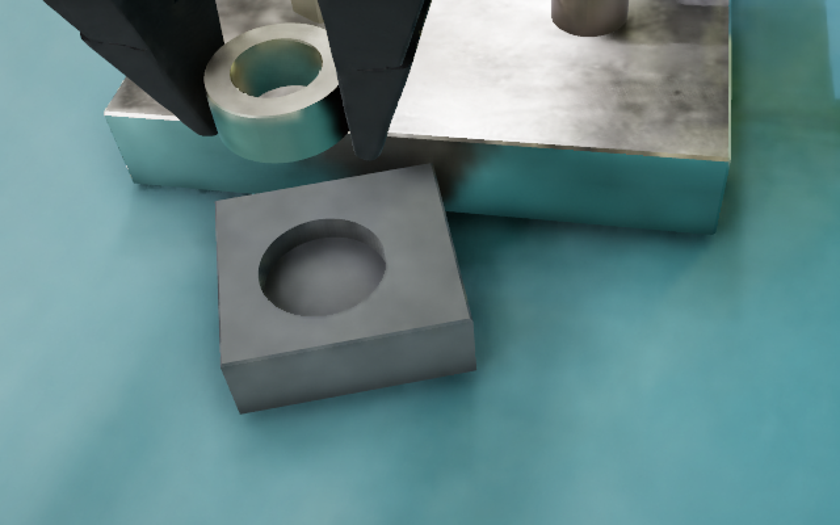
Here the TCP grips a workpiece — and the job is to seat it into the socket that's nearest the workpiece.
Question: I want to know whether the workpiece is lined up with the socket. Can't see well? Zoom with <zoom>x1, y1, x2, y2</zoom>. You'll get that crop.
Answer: <zoom>120, 40, 530, 450</zoom>
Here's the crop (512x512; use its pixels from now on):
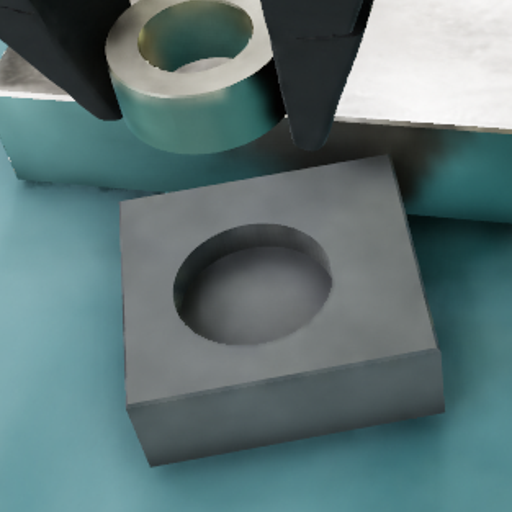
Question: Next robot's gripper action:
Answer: Move the workpiece 6.7 mm away from the viewer. Then slide it straight in.
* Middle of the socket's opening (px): (252, 281)
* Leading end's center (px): (209, 93)
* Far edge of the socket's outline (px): (238, 226)
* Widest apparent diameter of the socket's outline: 162 px
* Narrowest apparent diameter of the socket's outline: 119 px
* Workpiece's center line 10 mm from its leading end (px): (196, 37)
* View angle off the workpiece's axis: 50°
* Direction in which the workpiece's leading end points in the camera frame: [0.08, 0.64, 0.76]
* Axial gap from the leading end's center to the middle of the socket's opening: 48.0 mm
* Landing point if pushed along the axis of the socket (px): (262, 309)
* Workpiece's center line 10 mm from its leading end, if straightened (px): (196, 36)
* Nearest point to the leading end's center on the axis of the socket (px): (199, 65)
